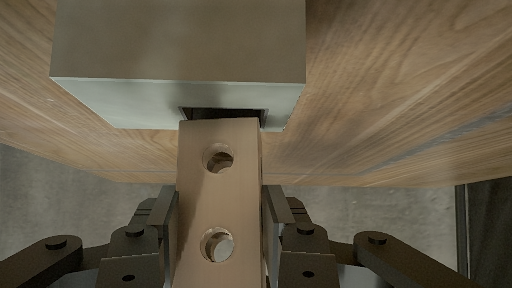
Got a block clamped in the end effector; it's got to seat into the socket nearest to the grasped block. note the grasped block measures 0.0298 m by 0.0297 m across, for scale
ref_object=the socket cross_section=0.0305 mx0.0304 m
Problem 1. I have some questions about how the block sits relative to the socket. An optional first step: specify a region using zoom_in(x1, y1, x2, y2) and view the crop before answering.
zoom_in(100, 8, 380, 288)
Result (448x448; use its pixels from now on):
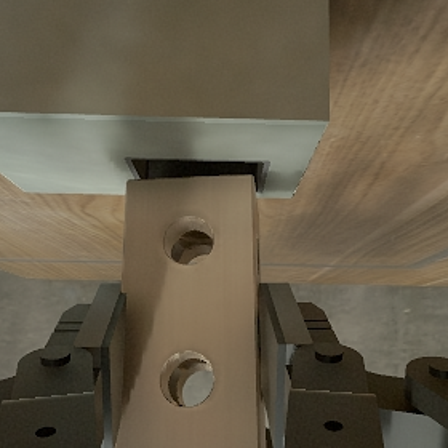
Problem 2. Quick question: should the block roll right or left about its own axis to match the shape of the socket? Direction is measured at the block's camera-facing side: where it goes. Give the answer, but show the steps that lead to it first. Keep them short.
Across its leading end, its midline runs from (139, 202) to (256, 197)
Matched to the socket, that would run from (138, 200) to (256, 199)
So it's rolled about 6° left
=> right
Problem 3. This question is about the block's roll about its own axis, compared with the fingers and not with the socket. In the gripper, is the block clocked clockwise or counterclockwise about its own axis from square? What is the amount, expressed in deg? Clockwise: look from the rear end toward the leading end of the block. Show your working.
Across its leading end, its midline runs from (139, 202) to (256, 197)
Square in the fingers, that would run from (138, 199) to (256, 200)
So it's rolled about 8° counterclockwise
=> 8° counterclockwise
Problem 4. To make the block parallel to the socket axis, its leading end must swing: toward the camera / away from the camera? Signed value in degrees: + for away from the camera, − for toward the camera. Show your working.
If it were straight, the block would be seen about 78° from end-on
It's seen about 68° from end-on
Its rear end leans 78 - 68 = 10° toward the camera, so its leading end points away from the camera
=> -10
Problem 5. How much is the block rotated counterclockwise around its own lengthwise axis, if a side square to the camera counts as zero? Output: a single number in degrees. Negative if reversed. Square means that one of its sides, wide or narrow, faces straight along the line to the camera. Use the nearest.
8
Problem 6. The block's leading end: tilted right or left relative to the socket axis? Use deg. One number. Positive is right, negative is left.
-1
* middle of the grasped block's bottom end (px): (197, 199)
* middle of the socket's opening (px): (199, 177)
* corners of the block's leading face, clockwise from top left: (125, 178), (253, 173), (259, 217), (150, 222)
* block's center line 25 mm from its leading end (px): (197, 297)
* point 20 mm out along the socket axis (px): (197, 256)
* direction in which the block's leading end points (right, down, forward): [-0.02, -0.94, 0.35]
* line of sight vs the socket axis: 76°
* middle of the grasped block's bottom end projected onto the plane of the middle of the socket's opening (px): (198, 179)
